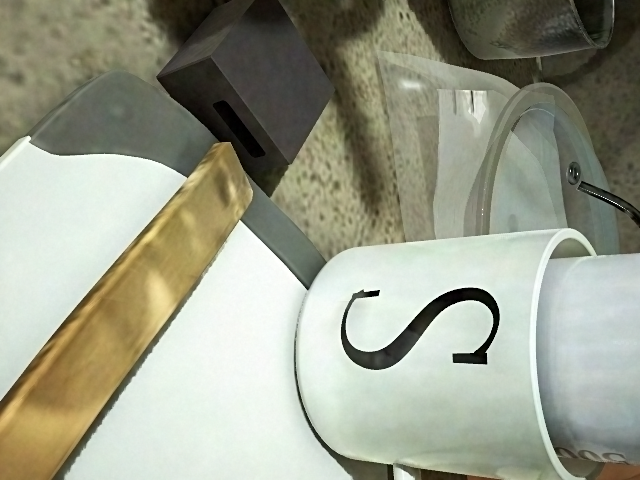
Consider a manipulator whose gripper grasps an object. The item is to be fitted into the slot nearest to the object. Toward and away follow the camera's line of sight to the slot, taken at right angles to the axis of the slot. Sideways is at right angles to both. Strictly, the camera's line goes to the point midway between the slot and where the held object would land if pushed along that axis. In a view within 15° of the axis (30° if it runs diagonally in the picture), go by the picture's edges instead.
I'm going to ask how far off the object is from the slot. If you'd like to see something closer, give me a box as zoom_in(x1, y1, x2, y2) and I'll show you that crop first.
zoom_in(90, 20, 460, 390)
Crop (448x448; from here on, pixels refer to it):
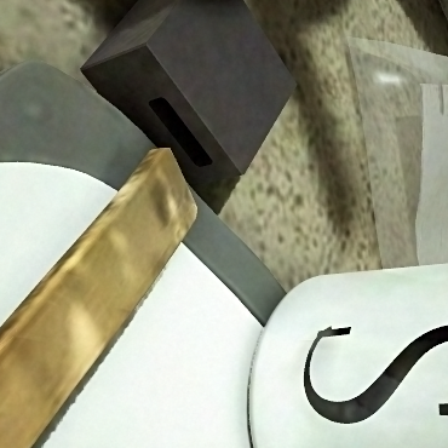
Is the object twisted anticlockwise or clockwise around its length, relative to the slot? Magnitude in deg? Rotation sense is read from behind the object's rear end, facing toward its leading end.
8 deg clockwise
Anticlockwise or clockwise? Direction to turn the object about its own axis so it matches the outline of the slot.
anticlockwise
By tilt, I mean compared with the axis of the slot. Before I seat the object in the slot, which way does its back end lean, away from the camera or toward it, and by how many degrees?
Toward the camera, by 19 degrees.
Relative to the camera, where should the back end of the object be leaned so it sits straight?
Away from the camera
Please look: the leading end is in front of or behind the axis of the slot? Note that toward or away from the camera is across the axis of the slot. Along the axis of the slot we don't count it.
behind
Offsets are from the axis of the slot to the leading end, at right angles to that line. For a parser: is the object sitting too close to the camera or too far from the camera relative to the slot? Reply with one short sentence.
It is too far from the camera.
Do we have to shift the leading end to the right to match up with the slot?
no
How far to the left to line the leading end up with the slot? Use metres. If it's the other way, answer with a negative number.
0.0068
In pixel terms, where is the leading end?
(177, 179)
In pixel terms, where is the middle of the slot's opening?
(181, 133)
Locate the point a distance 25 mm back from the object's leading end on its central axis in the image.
(146, 220)
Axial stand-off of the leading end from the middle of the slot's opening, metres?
0.0115 m
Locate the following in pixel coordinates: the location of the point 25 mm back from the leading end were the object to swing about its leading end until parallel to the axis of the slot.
(138, 239)
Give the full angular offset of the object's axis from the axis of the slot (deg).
20
